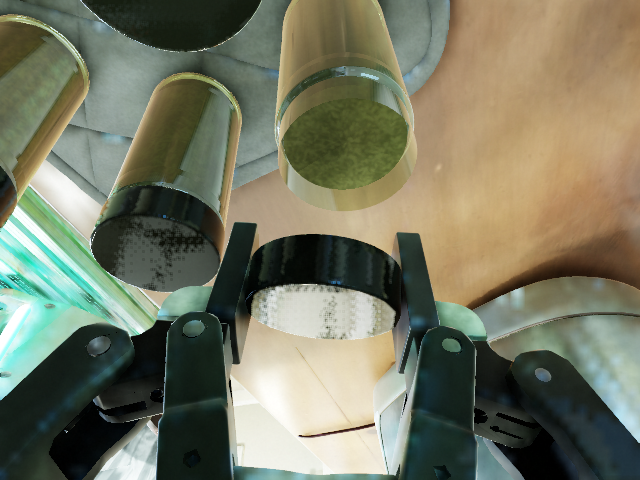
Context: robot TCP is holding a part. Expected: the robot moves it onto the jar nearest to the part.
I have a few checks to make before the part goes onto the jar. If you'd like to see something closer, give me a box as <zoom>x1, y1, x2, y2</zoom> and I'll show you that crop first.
<zoom>80, 0, 460, 380</zoom>
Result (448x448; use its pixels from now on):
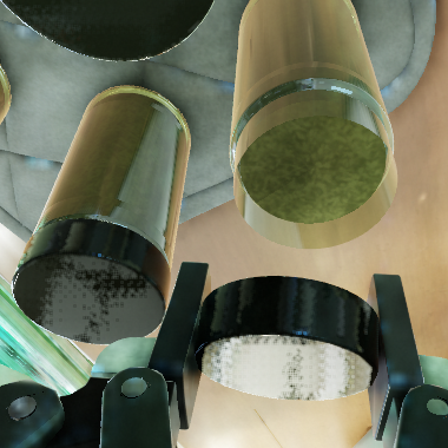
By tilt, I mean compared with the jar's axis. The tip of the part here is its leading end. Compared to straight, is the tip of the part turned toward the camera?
Yes
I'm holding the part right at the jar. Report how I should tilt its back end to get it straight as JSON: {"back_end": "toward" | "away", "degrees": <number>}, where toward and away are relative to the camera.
{"back_end": "toward", "degrees": 12}
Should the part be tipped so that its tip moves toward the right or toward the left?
Its tip should move toward the left.
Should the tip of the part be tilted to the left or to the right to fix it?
The tip should be tilted to the left.
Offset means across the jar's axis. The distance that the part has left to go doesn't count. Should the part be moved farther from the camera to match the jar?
No
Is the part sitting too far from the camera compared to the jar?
Yes
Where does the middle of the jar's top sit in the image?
(312, 168)
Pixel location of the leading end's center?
(289, 320)
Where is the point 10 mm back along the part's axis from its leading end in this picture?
(286, 358)
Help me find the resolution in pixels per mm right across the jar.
3.9
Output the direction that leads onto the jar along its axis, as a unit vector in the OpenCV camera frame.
[-0.03, -0.74, 0.67]
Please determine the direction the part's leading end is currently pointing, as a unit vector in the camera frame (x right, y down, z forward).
[0.10, -0.86, 0.50]
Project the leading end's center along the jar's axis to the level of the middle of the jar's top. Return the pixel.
(285, 238)
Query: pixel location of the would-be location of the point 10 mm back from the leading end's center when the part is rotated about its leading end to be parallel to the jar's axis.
(291, 354)
